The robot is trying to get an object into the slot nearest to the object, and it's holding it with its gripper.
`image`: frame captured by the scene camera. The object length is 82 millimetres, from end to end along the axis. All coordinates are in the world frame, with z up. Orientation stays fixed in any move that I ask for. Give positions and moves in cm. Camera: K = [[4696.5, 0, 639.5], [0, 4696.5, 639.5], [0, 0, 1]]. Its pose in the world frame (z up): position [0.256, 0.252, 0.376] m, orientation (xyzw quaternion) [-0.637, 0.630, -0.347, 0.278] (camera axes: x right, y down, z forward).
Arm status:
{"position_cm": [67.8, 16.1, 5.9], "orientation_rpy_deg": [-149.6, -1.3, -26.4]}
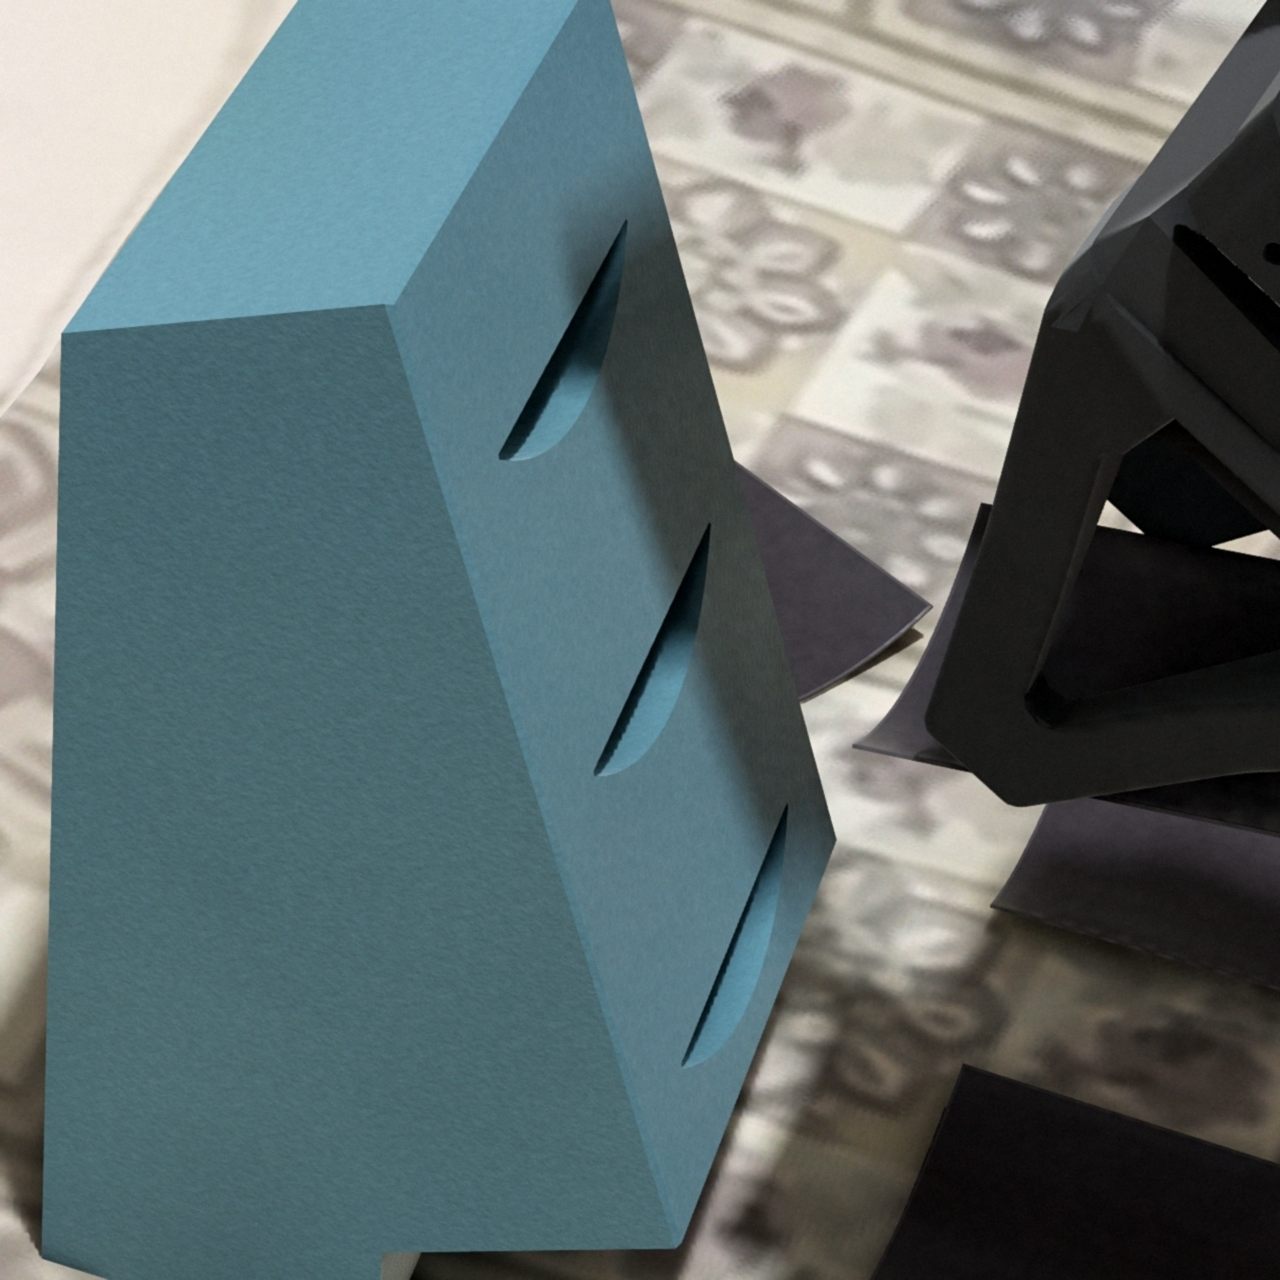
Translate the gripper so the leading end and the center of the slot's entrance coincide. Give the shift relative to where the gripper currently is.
[0.8, 2.8, -1.3]
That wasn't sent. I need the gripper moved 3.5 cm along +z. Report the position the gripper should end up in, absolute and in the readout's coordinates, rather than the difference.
[67.8, 16.1, 9.4]
